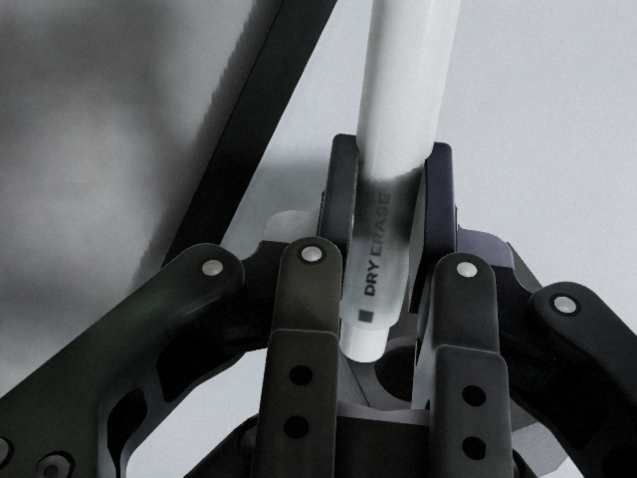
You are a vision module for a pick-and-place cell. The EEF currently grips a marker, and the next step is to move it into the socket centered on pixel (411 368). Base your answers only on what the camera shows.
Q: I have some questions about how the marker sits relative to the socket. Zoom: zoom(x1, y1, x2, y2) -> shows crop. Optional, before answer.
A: zoom(200, 140, 510, 450)
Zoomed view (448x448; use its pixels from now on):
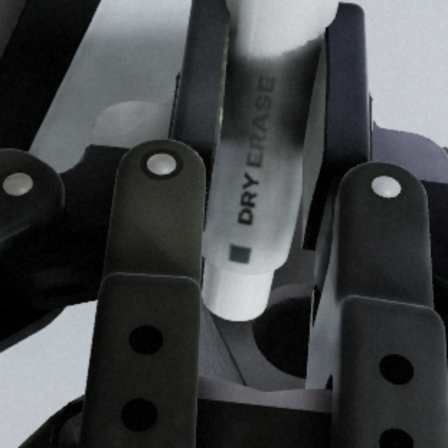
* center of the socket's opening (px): (306, 329)
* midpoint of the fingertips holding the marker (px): (271, 44)
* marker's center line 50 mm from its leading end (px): (268, 82)
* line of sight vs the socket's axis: 32.0°
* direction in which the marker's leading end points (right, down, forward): [-0.09, 0.85, 0.51]
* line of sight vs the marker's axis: 50.1°
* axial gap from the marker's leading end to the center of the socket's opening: 2 mm
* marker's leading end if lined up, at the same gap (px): (307, 324)
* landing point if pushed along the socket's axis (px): (232, 307)
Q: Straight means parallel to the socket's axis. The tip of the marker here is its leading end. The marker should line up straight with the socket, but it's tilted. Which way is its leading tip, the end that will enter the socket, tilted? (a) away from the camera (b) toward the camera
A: b
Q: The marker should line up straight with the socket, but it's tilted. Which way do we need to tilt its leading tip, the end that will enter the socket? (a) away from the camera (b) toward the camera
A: a
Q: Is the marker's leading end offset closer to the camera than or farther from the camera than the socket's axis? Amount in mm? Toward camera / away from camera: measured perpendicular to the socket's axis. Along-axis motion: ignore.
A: 0 mm
